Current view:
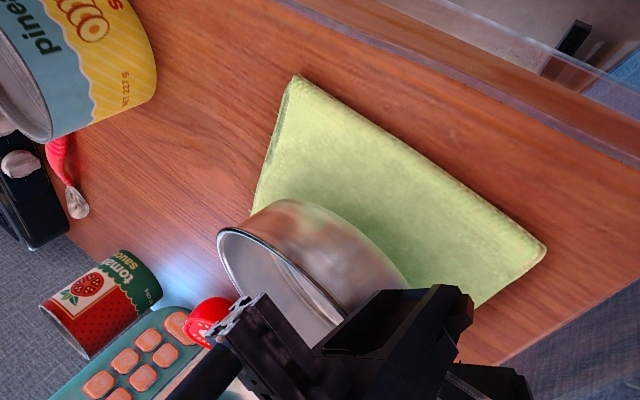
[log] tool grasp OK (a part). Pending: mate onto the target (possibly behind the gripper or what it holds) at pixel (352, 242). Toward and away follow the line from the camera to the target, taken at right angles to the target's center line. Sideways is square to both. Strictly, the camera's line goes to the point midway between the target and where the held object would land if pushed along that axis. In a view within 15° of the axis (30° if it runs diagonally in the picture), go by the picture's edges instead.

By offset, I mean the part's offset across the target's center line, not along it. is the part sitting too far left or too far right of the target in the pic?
too far right

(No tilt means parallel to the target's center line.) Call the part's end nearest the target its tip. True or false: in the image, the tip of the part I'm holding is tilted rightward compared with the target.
True

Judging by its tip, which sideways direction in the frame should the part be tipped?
Left

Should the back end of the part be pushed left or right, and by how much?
Right, 5°

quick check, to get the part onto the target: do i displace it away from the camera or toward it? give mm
toward the camera, 12.0 mm

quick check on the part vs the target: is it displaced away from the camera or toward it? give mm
away from the camera, 12.0 mm

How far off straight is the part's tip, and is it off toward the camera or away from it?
11°, toward the camera

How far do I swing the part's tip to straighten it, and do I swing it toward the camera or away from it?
11°, away from the camera
